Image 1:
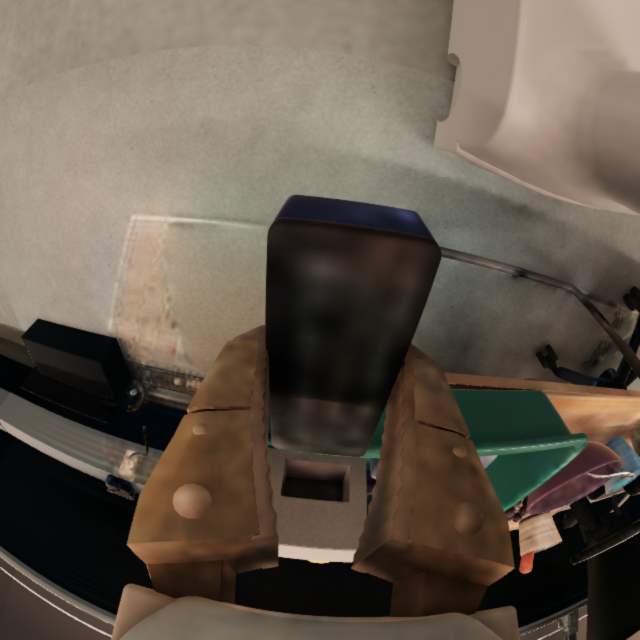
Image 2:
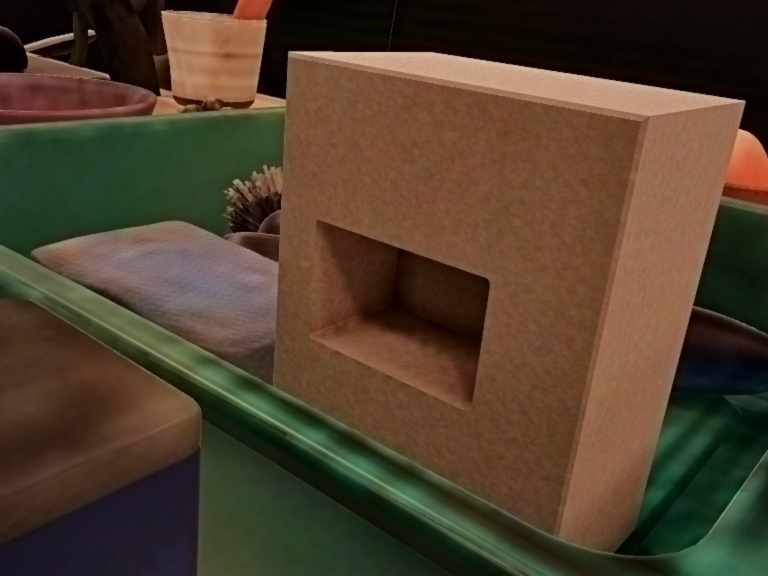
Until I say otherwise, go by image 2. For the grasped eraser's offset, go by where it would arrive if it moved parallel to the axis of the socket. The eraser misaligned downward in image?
Yes
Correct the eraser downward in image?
No
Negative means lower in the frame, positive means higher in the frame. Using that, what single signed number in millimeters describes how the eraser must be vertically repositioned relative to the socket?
+1.7 mm
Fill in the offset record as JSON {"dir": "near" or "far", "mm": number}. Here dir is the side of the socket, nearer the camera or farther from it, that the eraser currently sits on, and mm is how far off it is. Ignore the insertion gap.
{"dir": "near", "mm": 4.5}
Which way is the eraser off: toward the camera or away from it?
Toward the camera, 4.5 mm.
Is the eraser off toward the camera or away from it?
toward
